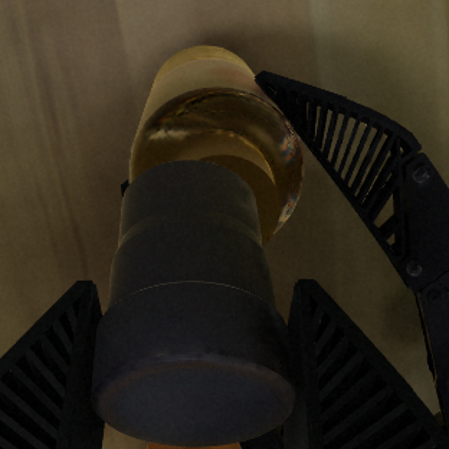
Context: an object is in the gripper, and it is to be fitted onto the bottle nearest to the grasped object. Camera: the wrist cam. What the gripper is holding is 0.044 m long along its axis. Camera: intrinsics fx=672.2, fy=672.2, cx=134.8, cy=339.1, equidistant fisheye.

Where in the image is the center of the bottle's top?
(222, 210)
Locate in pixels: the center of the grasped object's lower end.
(189, 207)
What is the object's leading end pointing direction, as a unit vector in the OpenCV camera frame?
[0.04, -0.85, 0.53]
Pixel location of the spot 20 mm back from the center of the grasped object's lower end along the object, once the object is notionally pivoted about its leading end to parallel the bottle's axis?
(189, 246)
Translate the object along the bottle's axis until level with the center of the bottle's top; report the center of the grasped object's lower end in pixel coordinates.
(189, 191)
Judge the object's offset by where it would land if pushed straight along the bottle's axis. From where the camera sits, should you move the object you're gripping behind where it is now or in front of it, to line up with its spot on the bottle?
Behind
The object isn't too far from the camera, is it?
No, it isn't.
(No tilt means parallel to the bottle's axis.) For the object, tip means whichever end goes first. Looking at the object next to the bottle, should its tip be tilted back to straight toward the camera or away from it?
Its tip should be tilted back away from the camera.
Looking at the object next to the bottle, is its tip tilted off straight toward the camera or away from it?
Its tip is tilted off toward the camera.
